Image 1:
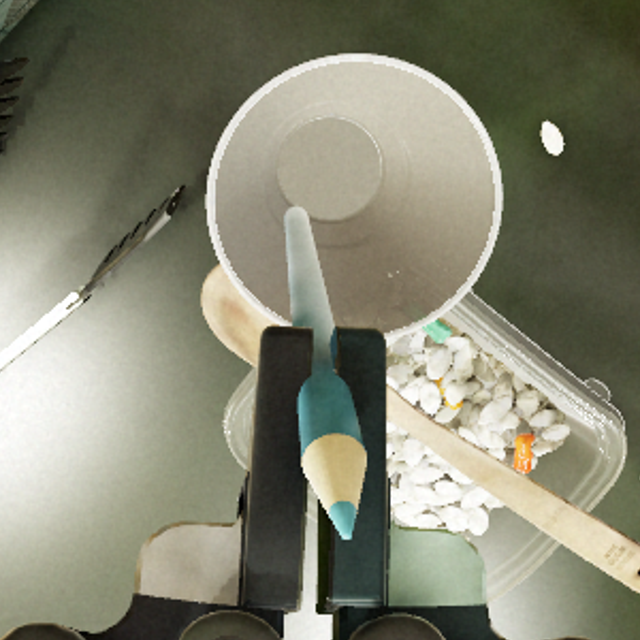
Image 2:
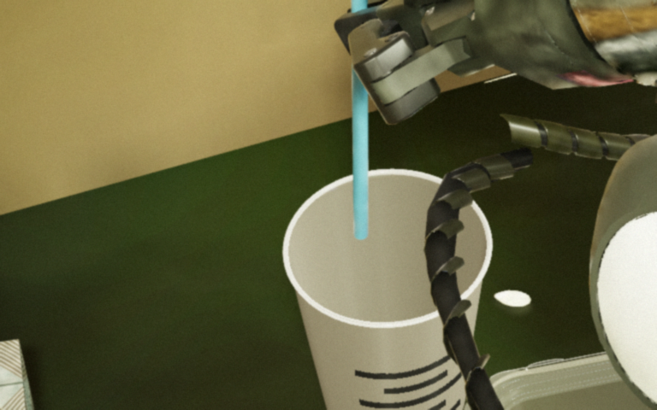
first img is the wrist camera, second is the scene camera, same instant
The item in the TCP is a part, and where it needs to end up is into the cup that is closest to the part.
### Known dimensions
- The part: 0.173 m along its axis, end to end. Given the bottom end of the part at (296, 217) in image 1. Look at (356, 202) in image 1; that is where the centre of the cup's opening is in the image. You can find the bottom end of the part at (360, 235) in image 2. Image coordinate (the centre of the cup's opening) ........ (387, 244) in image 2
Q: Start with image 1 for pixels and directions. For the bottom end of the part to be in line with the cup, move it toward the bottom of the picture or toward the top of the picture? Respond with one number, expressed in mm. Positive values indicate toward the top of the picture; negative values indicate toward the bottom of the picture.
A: 1.4
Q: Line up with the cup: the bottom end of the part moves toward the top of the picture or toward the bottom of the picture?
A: up
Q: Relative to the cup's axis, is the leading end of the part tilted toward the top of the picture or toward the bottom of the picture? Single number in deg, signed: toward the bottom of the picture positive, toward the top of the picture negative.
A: -2.5
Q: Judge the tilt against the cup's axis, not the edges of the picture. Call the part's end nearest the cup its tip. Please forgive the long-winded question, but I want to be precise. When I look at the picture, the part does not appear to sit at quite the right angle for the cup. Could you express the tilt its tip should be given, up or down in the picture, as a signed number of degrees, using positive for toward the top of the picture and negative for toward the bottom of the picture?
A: -2.5°
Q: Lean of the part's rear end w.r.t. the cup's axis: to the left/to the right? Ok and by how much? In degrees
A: right, 0.9 degrees
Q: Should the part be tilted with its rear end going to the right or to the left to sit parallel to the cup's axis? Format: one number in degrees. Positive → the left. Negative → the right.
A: 0.9
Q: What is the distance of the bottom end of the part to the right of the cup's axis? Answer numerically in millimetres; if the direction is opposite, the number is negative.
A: -20.1
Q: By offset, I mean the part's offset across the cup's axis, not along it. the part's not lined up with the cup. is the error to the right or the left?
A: to the left
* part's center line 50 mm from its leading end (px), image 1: (301, 252)
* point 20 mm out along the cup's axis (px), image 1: (362, 209)
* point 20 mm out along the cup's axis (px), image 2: (385, 216)
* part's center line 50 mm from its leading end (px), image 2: (360, 160)
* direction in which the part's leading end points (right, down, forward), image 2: [0.01, 0.66, 0.75]
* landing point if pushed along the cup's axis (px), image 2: (363, 272)
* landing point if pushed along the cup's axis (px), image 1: (295, 207)
